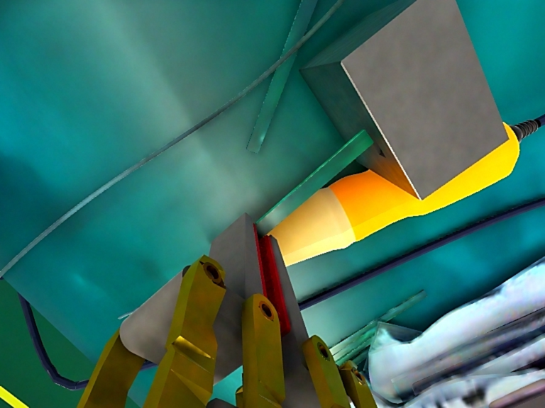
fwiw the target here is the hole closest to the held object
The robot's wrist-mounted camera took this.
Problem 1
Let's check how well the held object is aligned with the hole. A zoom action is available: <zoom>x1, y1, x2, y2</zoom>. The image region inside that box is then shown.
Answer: <zoom>300, 60, 410, 170</zoom>
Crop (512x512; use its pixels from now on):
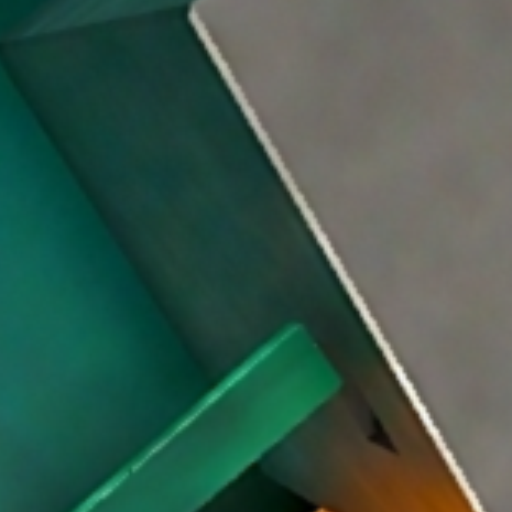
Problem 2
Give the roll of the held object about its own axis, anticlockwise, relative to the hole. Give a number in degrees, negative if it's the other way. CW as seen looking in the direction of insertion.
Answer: -5
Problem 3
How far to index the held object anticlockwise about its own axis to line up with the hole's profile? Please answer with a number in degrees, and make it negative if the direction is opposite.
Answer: 5
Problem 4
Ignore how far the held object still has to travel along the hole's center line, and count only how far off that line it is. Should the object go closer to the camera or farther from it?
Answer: Farther
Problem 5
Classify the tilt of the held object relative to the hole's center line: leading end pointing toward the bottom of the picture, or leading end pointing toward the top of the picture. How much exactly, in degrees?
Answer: up, 4°
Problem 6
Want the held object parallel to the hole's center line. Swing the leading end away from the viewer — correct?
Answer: yes
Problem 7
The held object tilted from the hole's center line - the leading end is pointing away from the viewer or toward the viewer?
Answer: toward
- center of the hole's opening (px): [352, 395]
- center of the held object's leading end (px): [319, 351]
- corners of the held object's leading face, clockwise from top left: [293, 318], [300, 322], [345, 383], [337, 379]
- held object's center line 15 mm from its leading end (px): [194, 459]
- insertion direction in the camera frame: [0.79, -0.60, -0.13]
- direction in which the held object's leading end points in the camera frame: [0.74, -0.65, -0.20]
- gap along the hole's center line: 2 mm
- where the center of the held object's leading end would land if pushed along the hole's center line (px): [336, 338]
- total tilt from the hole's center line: 6°
